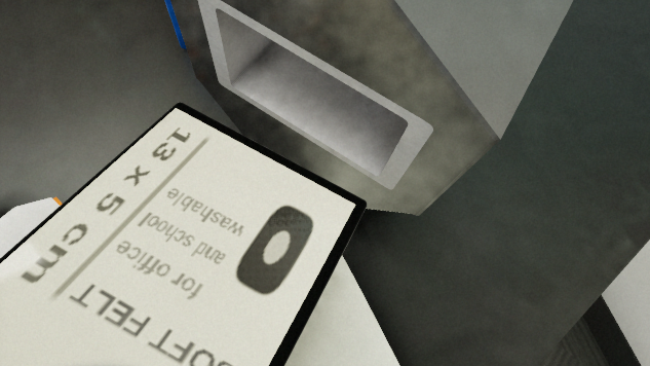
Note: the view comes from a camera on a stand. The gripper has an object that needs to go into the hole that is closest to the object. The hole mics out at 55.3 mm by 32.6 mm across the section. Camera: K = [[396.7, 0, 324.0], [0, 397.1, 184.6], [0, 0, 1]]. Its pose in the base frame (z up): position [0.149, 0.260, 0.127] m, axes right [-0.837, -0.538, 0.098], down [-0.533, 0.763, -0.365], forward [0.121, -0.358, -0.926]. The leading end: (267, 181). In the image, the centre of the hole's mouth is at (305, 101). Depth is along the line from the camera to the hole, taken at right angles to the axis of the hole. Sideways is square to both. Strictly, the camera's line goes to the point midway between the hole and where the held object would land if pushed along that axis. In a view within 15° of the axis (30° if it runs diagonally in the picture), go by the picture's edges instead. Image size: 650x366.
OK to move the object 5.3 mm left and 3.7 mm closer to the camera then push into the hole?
No. Swing the object's rear end 14° farther from the camera, pivoting on its leading end. Then make that move, and push it straight in.
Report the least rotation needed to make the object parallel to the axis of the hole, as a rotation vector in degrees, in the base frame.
[-14, 0, -4]
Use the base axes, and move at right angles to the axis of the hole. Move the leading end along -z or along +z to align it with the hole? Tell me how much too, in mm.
5.1 mm +z
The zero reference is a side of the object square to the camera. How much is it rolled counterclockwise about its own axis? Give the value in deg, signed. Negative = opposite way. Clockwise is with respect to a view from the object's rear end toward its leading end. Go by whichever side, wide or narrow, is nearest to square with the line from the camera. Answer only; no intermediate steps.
15
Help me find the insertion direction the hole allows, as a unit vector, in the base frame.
[0.00, -1.00, 0.00]
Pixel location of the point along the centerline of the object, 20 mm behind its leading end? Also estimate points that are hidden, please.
(222, 240)
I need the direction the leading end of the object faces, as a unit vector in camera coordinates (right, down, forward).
[0.44, -0.69, 0.57]
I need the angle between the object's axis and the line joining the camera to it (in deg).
59
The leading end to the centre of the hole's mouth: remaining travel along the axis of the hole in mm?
23.6 mm
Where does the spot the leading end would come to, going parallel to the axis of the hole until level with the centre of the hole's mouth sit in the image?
(316, 118)
